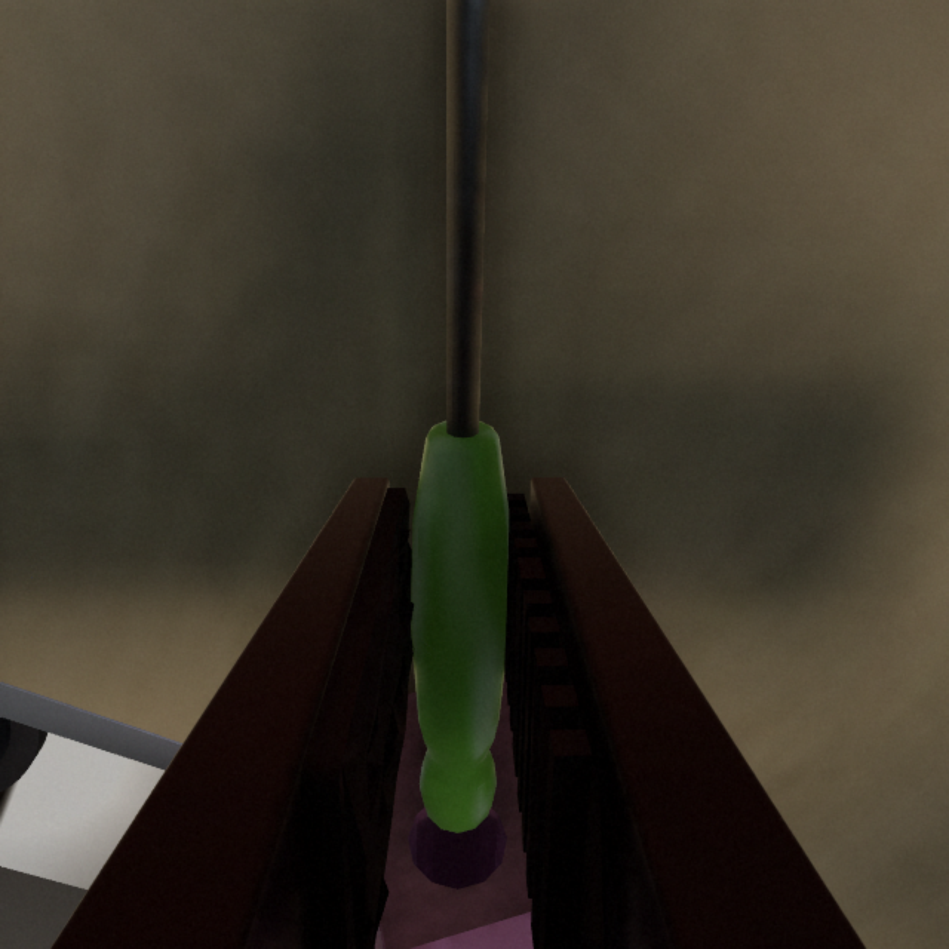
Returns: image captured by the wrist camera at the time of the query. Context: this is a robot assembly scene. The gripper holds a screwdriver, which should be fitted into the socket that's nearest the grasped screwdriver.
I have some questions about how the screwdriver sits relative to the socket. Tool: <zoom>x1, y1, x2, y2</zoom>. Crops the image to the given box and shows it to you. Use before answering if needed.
<zoom>260, 529, 680, 949</zoom>
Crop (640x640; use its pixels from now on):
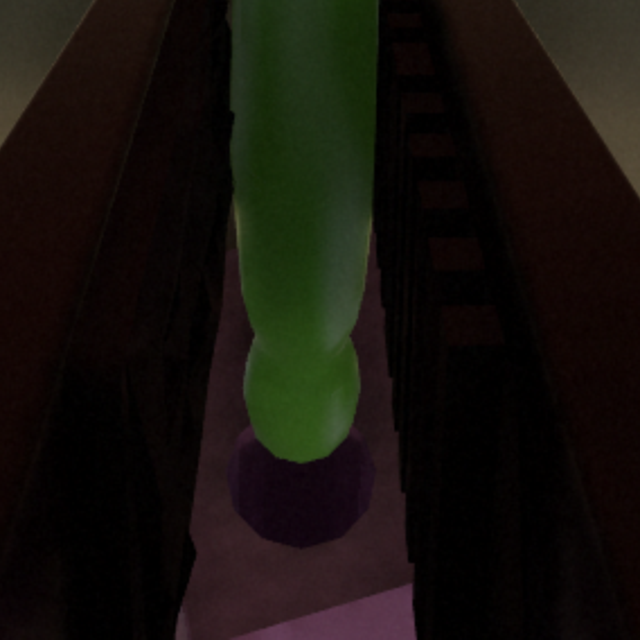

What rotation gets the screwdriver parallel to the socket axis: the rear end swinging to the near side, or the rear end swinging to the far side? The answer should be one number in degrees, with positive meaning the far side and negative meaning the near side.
0

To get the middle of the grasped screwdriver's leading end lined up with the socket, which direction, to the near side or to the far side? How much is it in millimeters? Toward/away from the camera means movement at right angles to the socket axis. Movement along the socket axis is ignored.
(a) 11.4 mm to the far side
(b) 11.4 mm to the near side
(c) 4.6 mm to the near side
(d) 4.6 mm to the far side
c

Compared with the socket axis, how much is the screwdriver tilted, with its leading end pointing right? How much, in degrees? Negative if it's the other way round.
+1
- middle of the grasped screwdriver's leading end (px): (301, 419)
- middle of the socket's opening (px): (301, 471)
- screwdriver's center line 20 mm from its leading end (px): (303, 259)
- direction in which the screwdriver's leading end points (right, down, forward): [-0.02, 0.88, 0.48]

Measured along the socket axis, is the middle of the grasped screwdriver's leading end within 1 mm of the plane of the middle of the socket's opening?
yes
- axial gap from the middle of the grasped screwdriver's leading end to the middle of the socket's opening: 0.3 mm
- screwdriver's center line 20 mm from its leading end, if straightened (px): (307, 260)
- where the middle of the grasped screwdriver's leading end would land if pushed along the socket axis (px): (301, 421)
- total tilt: 1 degree
